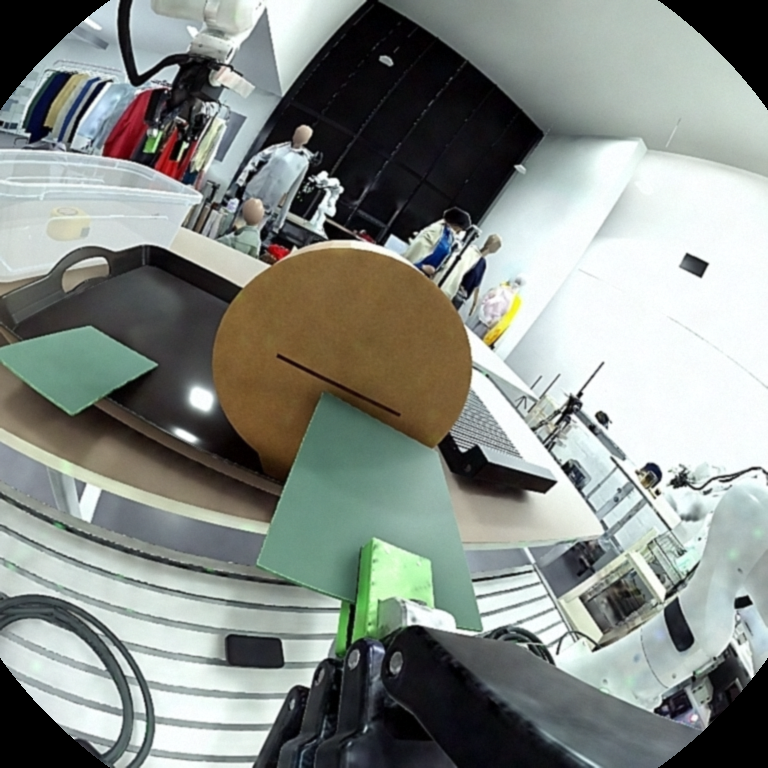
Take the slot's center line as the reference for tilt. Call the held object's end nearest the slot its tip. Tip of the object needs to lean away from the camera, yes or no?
No
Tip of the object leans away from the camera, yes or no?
Yes
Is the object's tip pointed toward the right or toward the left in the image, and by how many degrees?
Toward the right, 4.5°
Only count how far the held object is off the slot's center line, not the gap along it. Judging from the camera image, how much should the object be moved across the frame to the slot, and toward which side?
23 mm toward the left
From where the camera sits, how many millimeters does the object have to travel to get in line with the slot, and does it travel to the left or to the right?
23 mm, to the left
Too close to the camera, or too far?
Too far.
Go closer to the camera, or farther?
Closer.
